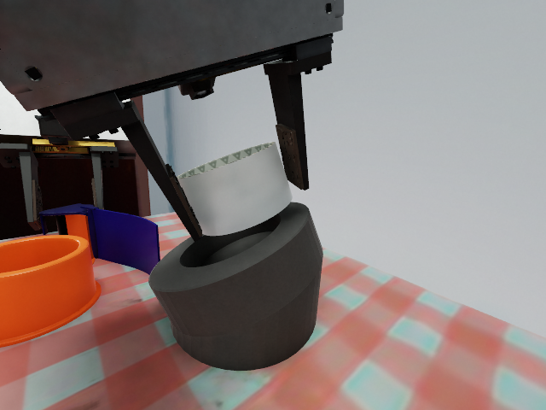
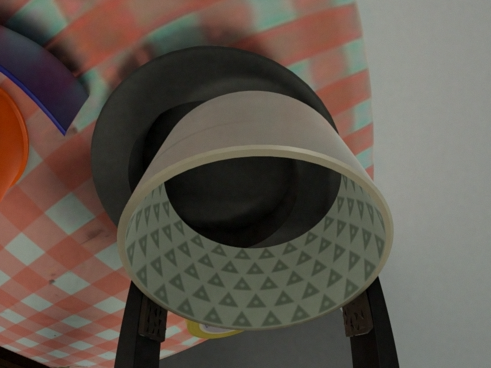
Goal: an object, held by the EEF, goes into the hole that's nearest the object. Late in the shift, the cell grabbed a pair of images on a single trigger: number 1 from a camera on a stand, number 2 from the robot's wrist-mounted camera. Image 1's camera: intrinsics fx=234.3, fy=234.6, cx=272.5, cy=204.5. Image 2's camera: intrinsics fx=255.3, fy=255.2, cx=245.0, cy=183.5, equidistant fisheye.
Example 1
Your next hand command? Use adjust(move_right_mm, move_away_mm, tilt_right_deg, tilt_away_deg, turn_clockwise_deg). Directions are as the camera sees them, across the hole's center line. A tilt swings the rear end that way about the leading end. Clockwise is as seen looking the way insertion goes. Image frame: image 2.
adjust(-18.7, 10.3, -1, -4, 0)
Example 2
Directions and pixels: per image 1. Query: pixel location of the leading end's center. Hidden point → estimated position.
(246, 209)
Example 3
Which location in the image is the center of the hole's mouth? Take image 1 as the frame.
(231, 235)
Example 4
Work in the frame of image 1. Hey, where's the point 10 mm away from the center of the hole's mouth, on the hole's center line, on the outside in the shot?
(226, 224)
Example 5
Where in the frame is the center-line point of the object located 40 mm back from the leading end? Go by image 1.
(228, 164)
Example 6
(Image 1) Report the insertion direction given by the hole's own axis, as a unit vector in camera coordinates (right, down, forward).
[0.35, 0.90, 0.25]
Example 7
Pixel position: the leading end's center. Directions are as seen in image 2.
(253, 187)
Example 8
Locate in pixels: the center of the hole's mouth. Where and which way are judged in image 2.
(210, 188)
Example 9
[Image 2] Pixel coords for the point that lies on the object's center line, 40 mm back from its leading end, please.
(256, 264)
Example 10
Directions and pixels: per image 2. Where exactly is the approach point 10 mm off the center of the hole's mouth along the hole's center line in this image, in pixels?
(207, 200)
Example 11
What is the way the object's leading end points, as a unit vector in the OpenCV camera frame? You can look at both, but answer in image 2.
[0.00, -0.56, 0.83]
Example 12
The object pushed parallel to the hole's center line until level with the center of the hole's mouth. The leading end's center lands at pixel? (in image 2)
(252, 174)
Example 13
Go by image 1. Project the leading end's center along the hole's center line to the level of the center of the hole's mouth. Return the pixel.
(251, 222)
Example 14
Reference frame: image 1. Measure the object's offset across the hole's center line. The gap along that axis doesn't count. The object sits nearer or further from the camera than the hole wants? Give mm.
Further, 9.6 mm.
